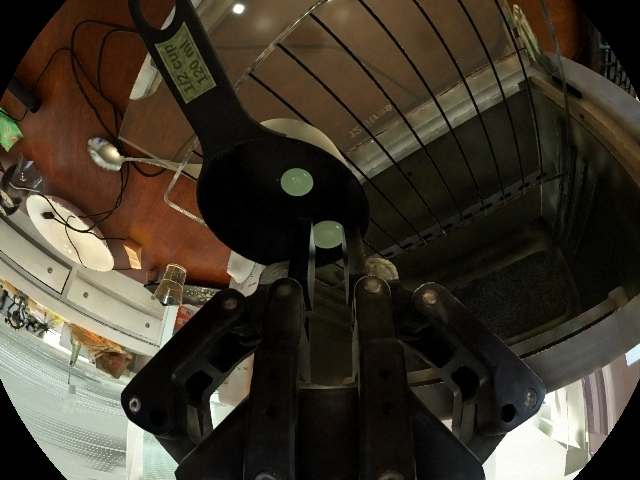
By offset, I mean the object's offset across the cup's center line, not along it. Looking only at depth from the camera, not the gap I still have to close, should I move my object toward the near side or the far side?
Toward the near side.
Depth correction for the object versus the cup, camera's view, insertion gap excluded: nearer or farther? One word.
nearer
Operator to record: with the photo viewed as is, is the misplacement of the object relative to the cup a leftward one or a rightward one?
Rightward
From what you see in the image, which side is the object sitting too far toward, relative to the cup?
The right
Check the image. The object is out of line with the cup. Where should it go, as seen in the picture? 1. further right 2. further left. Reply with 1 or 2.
2
